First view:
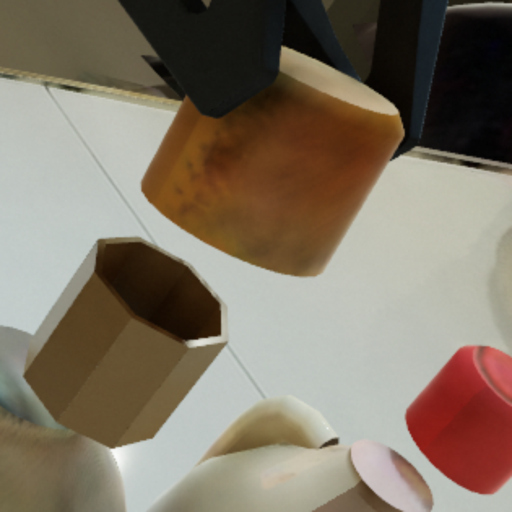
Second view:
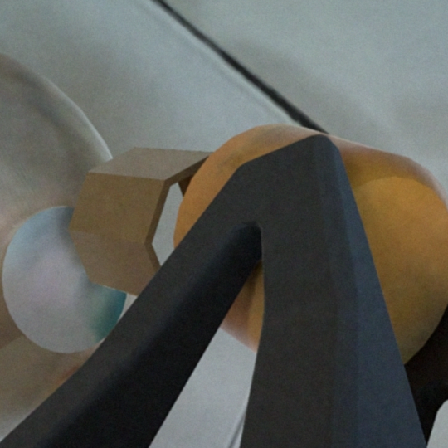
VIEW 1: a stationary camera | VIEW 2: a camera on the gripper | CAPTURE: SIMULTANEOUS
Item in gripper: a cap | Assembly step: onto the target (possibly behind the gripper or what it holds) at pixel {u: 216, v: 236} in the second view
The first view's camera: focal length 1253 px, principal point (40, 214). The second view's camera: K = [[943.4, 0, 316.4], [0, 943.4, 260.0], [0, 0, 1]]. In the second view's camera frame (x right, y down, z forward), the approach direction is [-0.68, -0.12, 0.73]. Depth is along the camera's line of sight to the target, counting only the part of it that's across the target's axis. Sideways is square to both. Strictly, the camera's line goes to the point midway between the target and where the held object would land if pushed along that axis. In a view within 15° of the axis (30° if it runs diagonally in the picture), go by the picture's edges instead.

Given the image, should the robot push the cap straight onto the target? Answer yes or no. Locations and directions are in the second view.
No. Swing the cap's back end 11° toward the top of the picture and 5° away from the viewer, pivoting on its leading end. Shift the cap 2.3 mm toward the bottom of the picture and 2.8 mm away from the viewer. Then guide it straight on.
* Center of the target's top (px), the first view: (162, 289)
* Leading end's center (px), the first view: (232, 223)
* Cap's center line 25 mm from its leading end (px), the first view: (299, 91)
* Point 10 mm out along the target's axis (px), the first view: (193, 247)
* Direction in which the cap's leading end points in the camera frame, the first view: [-0.38, 0.86, 0.33]
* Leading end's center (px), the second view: (269, 231)
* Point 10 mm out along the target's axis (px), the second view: (252, 243)
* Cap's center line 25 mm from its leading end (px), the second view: (367, 281)
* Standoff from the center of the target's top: 16.9 mm
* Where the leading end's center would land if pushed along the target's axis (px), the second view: (205, 221)
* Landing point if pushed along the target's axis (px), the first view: (180, 295)
